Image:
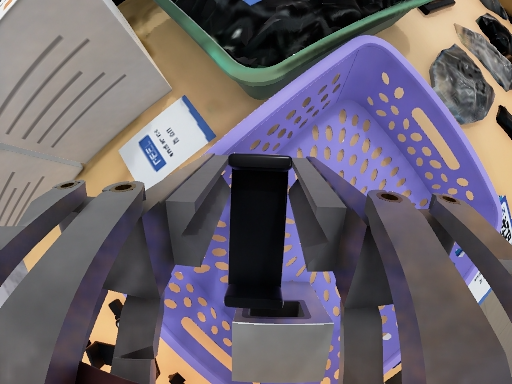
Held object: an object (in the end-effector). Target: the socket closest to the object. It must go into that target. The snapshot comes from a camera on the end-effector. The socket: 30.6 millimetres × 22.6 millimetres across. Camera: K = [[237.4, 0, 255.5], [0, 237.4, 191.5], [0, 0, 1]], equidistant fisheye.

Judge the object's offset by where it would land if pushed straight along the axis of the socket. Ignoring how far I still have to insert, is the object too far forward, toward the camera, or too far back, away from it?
It's too far forward.

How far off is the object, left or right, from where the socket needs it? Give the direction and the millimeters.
12.5 mm left

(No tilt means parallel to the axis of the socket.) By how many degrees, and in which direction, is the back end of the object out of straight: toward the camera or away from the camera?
4.6°, toward the camera

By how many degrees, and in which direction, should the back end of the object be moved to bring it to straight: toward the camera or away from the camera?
4.6°, away from the camera
